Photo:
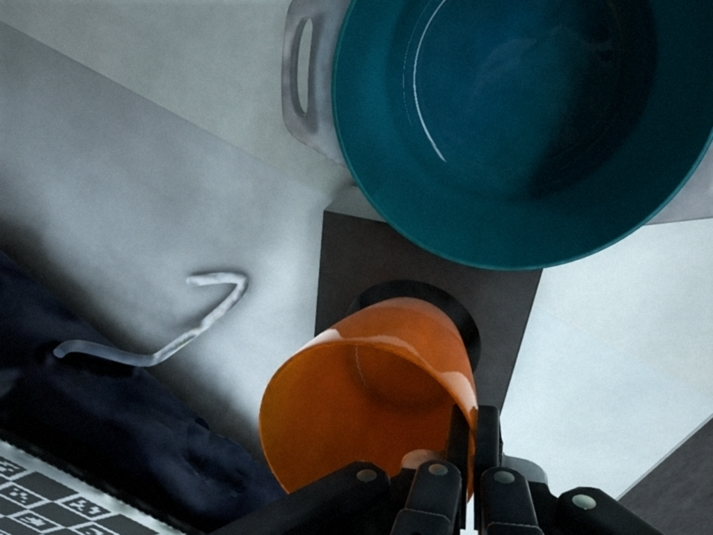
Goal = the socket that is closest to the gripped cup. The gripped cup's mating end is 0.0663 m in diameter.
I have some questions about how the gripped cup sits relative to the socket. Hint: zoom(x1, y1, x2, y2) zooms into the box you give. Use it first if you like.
zoom(300, 205, 630, 535)
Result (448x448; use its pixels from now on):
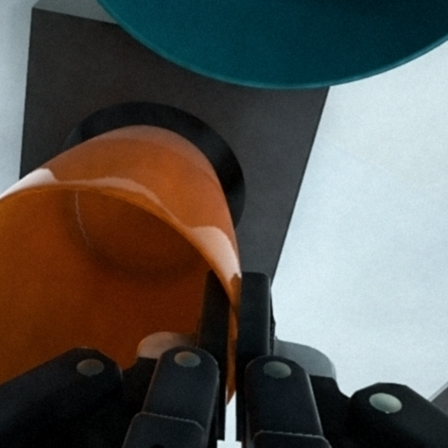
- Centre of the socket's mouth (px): x=148, y=187
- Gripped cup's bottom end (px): x=147, y=193
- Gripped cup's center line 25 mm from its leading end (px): x=131, y=227
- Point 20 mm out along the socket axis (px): x=137, y=219
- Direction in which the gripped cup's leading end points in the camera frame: [0.29, -0.28, 0.91]
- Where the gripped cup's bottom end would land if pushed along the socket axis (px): x=149, y=187

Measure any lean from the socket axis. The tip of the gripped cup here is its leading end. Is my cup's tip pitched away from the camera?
Yes.

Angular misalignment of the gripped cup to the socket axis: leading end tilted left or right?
Right
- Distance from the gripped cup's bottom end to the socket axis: 0.4 mm
